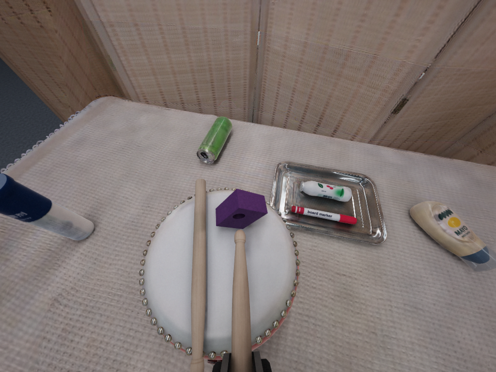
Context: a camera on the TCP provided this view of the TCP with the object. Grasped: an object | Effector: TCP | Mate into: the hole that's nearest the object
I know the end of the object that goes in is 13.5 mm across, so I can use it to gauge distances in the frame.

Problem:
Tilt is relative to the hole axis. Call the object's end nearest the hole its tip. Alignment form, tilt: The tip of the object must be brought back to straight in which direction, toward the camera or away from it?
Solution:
The tip must be brought back 4° toward the camera.
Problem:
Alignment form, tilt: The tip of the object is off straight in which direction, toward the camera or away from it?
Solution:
The tip is off straight by 4° away from the camera.
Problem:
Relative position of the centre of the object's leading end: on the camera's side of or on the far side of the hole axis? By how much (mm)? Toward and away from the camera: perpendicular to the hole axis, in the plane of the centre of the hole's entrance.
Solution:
Hard to tell from this view: somewhere between 1 mm to the camera's side and 13 mm to the far side. A closer look or another angle would help.
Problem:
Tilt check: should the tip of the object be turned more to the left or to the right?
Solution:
left
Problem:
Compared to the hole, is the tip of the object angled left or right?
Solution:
Right.
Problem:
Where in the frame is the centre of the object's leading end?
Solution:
(239, 230)
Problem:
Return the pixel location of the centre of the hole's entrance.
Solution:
(238, 216)
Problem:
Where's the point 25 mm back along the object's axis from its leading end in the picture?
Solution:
(240, 251)
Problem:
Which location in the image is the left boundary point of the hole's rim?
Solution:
(232, 217)
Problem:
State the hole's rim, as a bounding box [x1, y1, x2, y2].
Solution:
[232, 213, 245, 218]
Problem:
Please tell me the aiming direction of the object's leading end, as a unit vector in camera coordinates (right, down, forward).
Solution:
[-0.04, -0.79, 0.61]
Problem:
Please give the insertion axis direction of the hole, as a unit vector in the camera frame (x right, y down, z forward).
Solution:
[-0.13, -0.83, 0.54]
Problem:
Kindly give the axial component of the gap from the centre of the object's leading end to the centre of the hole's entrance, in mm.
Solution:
17
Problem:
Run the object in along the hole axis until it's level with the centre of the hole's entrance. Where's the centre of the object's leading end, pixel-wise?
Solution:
(238, 217)
